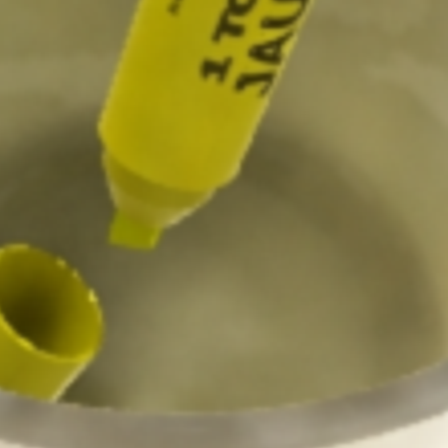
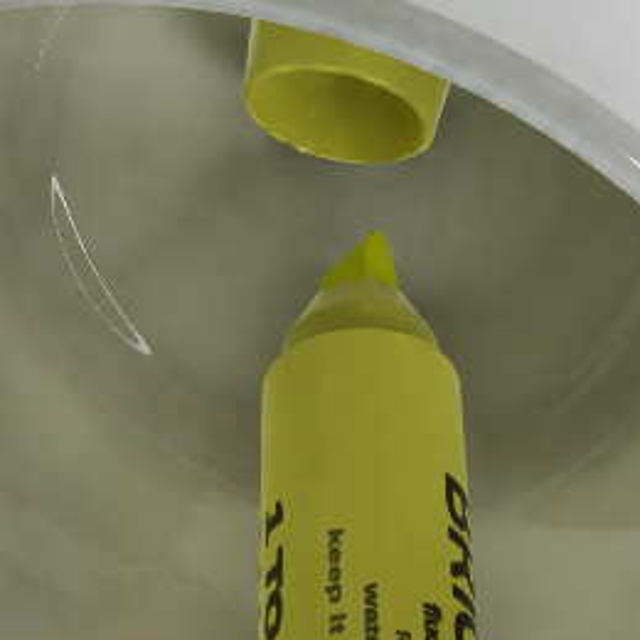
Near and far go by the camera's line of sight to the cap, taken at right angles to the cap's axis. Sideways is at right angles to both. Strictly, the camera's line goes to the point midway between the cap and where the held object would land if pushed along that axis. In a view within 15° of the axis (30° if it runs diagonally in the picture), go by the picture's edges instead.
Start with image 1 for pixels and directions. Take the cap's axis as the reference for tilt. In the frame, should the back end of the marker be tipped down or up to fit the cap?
down

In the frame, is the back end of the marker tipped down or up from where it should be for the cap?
up

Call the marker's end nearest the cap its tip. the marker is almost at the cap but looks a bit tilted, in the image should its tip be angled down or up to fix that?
its tip should be angled up.

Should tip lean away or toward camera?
toward

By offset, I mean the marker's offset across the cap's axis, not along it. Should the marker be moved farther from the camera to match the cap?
No
